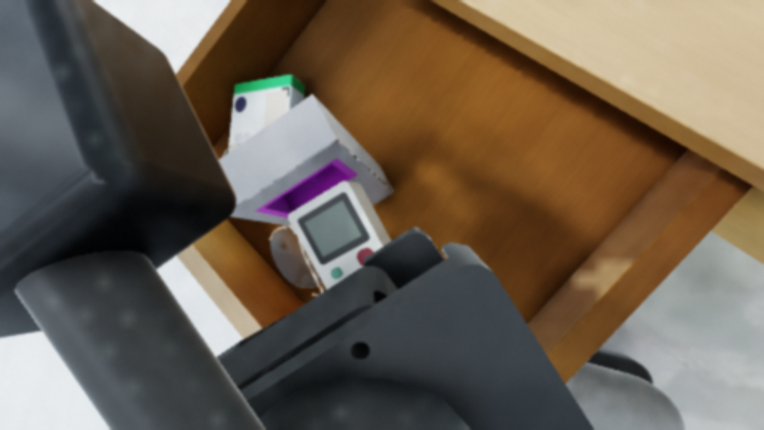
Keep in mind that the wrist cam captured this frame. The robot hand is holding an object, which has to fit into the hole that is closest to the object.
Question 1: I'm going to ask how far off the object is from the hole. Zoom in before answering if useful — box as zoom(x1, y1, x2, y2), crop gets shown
zoom(230, 110, 410, 290)
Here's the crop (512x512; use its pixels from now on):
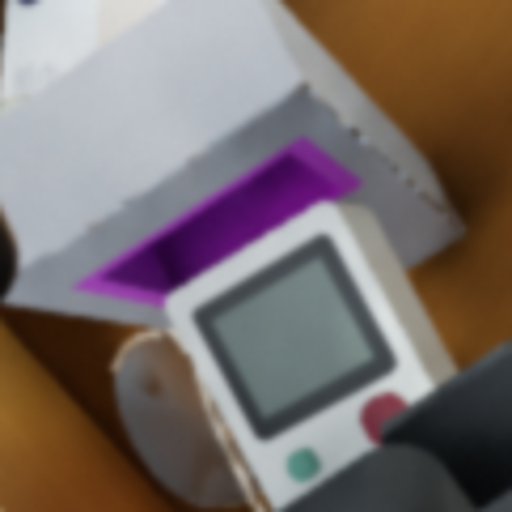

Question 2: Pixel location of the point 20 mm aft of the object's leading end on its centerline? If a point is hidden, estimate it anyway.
(314, 335)

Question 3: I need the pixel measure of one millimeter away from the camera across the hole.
2.0

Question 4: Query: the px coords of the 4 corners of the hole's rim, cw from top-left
(96, 278), (289, 152), (343, 190), (176, 296)

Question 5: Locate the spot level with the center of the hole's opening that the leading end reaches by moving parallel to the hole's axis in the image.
(255, 223)

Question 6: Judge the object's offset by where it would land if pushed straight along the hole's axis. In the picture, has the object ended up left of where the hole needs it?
No

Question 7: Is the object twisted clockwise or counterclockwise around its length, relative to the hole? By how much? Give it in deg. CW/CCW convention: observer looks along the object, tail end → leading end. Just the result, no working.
3 degrees counterclockwise

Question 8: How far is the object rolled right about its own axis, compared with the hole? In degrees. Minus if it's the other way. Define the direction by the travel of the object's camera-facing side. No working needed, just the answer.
-3

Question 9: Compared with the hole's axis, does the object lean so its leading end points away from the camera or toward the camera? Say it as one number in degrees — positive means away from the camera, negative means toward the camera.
-11

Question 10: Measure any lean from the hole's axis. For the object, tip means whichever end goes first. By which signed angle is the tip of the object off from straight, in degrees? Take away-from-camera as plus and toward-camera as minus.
-11°

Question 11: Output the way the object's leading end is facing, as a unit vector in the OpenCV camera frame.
[-0.48, -0.88, 0.03]

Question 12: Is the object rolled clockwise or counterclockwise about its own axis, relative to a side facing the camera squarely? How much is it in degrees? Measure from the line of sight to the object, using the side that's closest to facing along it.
20 degrees counterclockwise

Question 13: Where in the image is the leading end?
(267, 248)

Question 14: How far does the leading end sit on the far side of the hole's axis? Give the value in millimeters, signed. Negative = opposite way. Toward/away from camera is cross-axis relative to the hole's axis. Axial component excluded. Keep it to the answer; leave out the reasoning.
2

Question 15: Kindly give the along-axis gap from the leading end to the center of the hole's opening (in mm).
6

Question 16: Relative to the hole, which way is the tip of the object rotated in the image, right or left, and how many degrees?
Left, 2 degrees

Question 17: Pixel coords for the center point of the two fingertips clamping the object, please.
(386, 489)
